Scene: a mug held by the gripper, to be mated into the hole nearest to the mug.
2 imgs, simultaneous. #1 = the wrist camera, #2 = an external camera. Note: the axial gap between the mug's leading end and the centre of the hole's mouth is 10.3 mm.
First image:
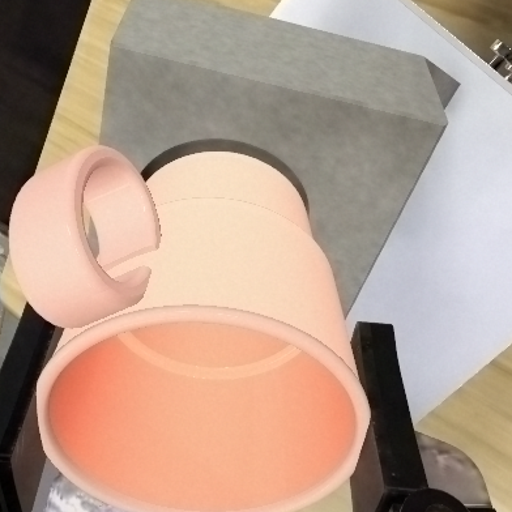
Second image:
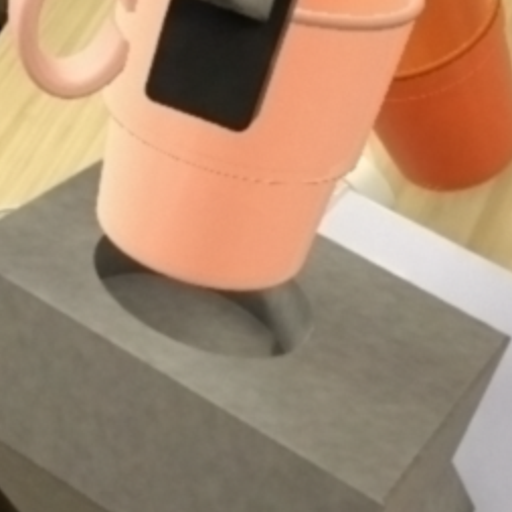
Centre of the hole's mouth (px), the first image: (219, 213)
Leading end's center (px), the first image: (220, 224)
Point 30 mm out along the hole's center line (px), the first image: (210, 290)
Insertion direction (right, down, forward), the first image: [0.05, -0.63, 0.78]
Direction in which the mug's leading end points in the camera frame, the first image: [0.03, -0.57, 0.82]
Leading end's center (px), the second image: (198, 236)
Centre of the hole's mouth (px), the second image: (204, 285)
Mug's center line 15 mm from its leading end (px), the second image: (215, 177)
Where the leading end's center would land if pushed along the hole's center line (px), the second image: (184, 274)
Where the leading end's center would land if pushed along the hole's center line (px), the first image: (222, 200)
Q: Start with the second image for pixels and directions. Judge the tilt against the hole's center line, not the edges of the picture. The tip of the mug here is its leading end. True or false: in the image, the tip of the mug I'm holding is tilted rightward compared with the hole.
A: True
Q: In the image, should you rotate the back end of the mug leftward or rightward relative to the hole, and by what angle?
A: Rightward, 4°
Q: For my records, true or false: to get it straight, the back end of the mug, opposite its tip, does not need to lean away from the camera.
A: True
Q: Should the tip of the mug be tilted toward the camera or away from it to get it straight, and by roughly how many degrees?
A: Away from the camera, 2°
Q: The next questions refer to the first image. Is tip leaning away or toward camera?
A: away
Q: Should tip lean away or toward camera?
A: toward
